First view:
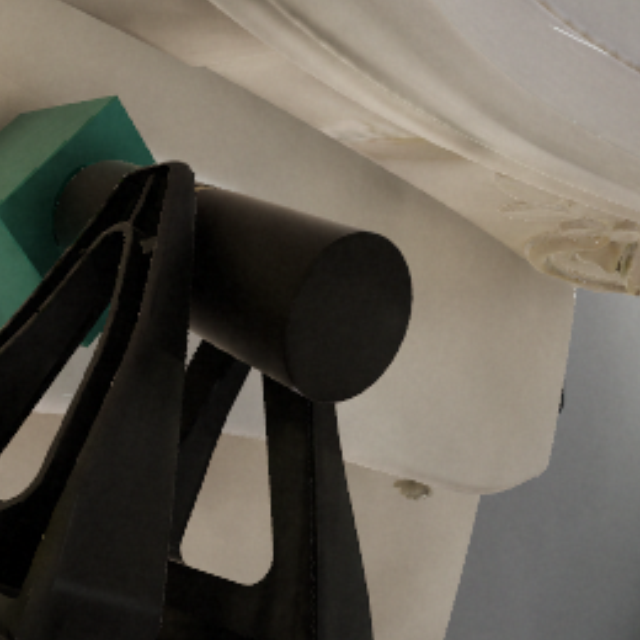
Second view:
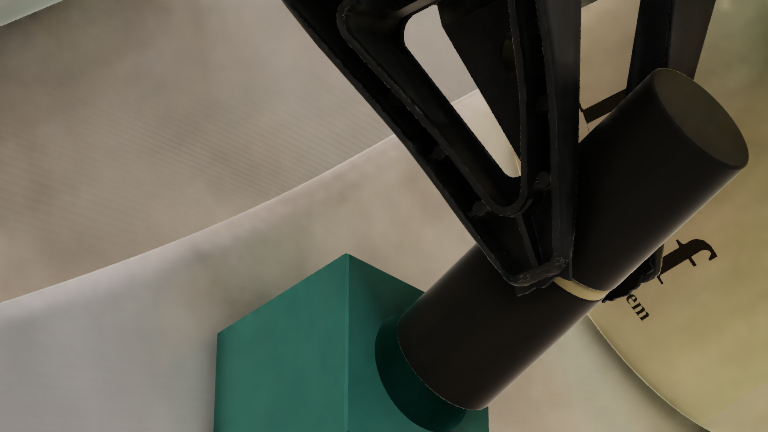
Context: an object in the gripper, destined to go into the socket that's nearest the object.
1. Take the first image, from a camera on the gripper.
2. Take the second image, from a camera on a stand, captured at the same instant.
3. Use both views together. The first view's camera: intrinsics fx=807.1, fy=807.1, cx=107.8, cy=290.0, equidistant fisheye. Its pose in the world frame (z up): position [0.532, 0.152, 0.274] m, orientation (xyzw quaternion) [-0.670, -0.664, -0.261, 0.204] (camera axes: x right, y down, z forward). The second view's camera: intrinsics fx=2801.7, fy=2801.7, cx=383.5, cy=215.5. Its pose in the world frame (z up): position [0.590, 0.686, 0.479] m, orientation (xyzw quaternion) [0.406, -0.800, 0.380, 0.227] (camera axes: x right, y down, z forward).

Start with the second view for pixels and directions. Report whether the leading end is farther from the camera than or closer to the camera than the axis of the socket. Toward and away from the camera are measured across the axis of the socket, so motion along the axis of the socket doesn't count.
farther
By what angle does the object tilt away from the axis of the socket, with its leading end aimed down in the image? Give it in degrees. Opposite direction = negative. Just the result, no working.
12
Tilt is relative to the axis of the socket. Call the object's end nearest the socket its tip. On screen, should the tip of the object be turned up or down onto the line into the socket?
up
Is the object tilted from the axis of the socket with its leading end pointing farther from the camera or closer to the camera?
closer
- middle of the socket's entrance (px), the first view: (100, 219)
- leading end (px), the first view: (107, 217)
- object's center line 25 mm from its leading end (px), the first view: (168, 242)
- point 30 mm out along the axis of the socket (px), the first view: (198, 220)
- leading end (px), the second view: (443, 361)
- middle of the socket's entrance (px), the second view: (422, 372)
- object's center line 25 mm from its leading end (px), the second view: (526, 282)
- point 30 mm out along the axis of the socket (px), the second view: (529, 311)
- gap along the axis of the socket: 4.6 mm
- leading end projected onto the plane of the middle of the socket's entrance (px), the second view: (427, 370)
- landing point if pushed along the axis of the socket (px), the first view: (93, 217)
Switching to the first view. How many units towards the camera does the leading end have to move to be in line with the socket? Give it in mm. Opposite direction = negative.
-1.7
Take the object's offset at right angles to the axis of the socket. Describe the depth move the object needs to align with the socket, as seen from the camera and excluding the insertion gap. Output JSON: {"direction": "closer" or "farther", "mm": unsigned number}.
{"direction": "farther", "mm": 1.7}
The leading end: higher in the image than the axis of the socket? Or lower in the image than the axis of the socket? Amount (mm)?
0.5 mm higher
